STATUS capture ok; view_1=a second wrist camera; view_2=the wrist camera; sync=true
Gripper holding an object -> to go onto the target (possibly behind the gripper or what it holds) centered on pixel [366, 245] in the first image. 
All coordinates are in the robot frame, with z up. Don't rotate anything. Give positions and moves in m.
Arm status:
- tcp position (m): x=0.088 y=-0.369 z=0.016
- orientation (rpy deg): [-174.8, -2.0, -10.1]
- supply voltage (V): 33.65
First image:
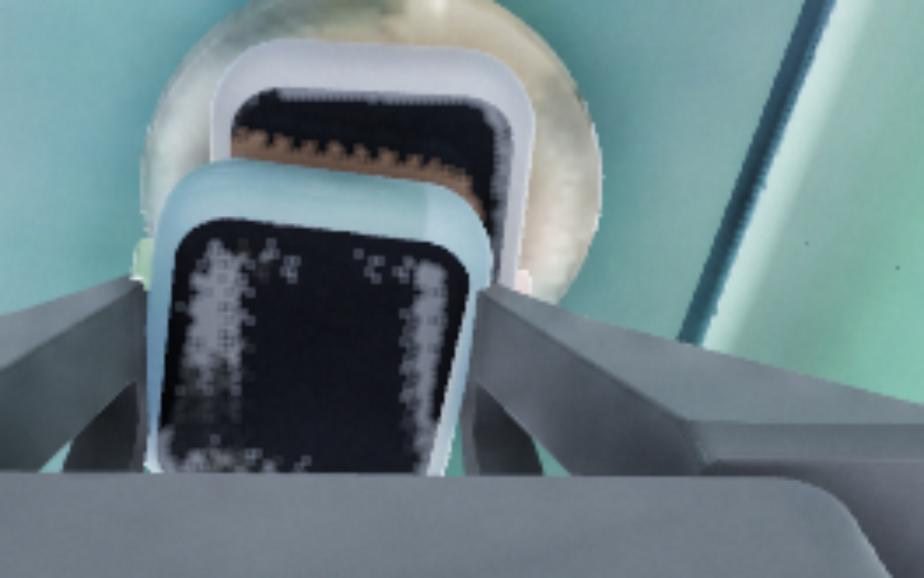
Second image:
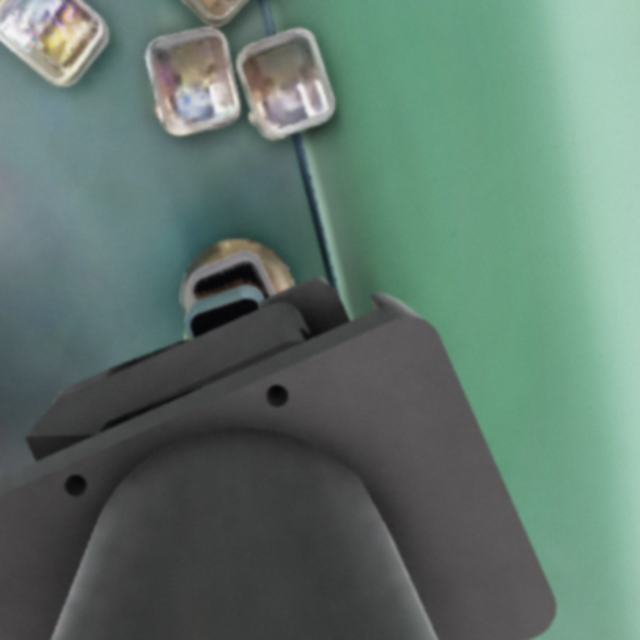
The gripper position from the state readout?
x=0.088 y=-0.369 z=0.016
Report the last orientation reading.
[-174.8, -2.0, -10.1]
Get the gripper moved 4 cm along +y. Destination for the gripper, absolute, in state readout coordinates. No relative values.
x=0.088 y=-0.329 z=0.016
